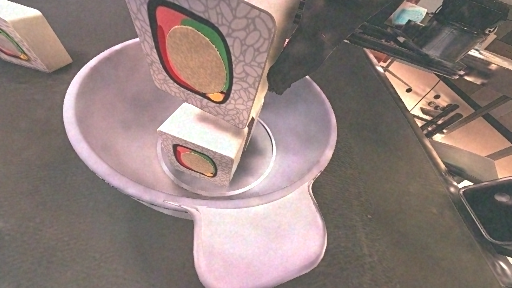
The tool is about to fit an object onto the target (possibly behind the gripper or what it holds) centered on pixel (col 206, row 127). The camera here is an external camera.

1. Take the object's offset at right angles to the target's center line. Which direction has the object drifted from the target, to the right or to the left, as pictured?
It has drifted to the right.
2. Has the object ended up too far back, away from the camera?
Yes
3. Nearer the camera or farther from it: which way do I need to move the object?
Nearer the camera.
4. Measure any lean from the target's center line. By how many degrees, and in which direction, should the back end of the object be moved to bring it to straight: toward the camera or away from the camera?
6°, away from the camera
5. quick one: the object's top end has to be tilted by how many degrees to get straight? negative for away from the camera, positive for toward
-6°
